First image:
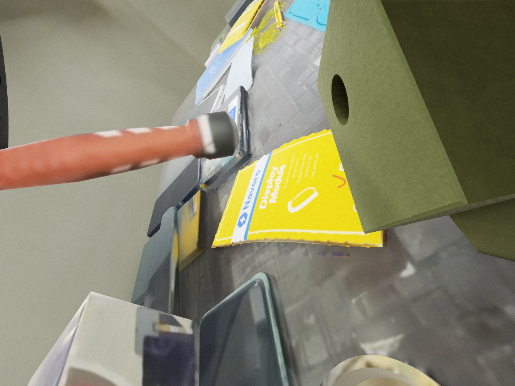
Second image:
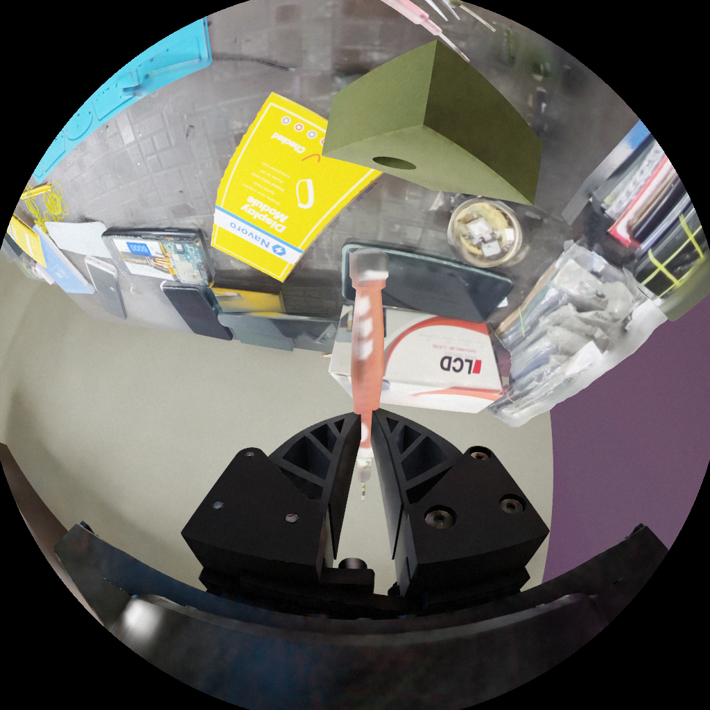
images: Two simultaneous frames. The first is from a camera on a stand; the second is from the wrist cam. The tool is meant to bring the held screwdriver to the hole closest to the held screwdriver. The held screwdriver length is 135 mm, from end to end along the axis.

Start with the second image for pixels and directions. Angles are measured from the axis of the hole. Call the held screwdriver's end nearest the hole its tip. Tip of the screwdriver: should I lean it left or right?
Right.
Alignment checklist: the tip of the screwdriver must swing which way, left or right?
right
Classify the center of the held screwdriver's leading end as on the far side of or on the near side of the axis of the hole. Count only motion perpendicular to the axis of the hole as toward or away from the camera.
far side
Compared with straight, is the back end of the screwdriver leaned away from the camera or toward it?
Toward the camera
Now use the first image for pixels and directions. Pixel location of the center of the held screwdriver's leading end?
(236, 132)
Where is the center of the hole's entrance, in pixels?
(339, 100)
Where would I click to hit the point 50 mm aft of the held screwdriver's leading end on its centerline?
(76, 157)
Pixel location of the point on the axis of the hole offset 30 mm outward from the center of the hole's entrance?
(247, 124)
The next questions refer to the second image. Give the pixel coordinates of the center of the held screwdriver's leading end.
(369, 248)
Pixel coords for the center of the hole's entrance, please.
(394, 163)
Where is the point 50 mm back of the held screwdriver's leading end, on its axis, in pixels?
(366, 370)
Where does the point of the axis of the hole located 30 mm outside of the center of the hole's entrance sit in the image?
(380, 239)
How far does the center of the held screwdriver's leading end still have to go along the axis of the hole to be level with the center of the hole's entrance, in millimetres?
34.7 mm
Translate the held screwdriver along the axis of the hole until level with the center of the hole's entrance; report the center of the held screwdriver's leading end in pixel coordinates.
(385, 163)
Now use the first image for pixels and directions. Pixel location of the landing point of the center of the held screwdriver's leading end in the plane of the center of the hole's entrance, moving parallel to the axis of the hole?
(336, 106)
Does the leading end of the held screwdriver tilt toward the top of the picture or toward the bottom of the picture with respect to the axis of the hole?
down
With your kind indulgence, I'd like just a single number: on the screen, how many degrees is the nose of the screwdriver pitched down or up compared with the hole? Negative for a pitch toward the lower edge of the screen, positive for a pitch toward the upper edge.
-5°
